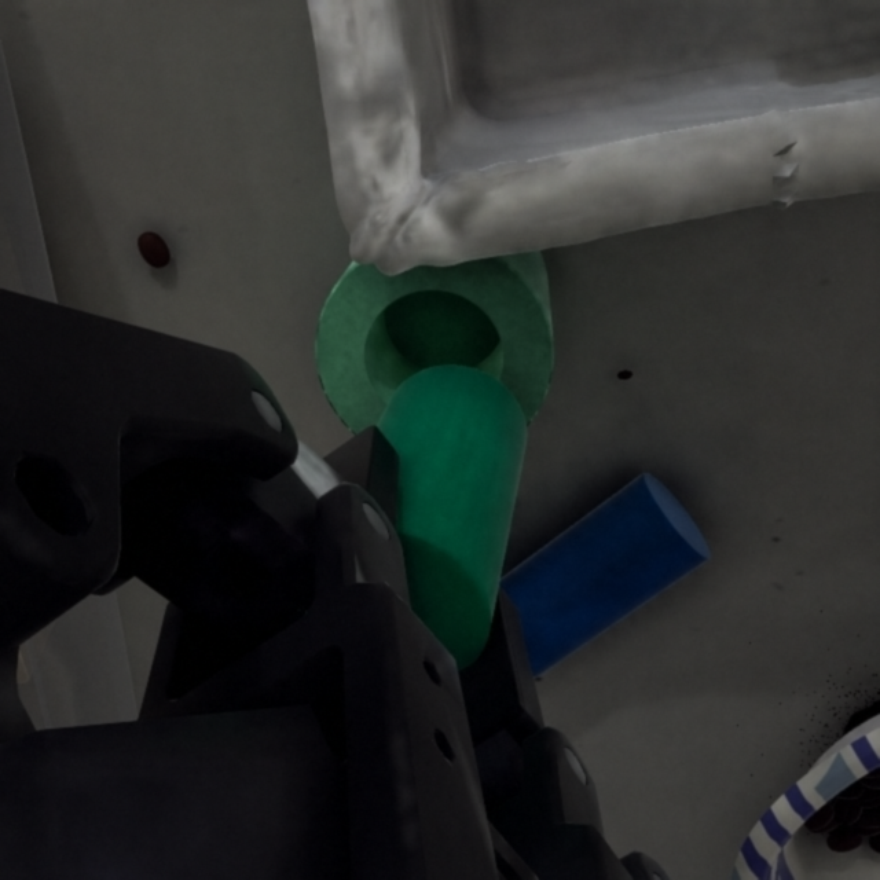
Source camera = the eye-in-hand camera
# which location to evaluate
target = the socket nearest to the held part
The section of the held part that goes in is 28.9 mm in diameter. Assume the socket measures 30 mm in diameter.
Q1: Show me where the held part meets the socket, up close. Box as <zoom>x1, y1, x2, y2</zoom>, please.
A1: <zoom>230, 170, 690, 630</zoom>
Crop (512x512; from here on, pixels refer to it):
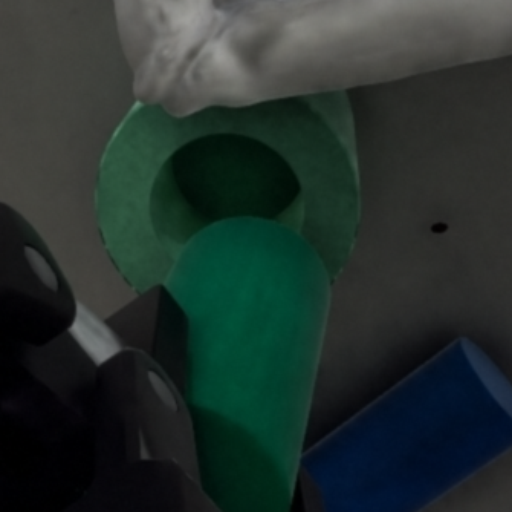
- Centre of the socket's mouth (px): x=226, y=209
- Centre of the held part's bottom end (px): x=250, y=289
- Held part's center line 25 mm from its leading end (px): x=227, y=359
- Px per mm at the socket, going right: 5.2
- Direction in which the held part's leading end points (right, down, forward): [0.16, -0.45, 0.88]
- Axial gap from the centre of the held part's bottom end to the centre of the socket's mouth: 19 mm
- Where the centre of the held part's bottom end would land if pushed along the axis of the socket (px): x=257, y=251
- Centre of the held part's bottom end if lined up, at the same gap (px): x=217, y=243

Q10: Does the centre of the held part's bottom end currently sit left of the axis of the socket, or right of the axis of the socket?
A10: Right

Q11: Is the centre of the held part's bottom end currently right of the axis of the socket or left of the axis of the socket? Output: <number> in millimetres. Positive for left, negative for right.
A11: -8

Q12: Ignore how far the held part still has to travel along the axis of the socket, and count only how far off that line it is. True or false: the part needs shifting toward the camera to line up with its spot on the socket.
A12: True

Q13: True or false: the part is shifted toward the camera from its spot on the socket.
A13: False

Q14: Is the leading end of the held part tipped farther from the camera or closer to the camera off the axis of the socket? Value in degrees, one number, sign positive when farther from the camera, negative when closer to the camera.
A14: -4.6

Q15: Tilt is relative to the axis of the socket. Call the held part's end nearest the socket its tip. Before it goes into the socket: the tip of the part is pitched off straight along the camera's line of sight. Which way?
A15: Toward the lens

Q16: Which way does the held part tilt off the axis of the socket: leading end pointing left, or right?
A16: Right
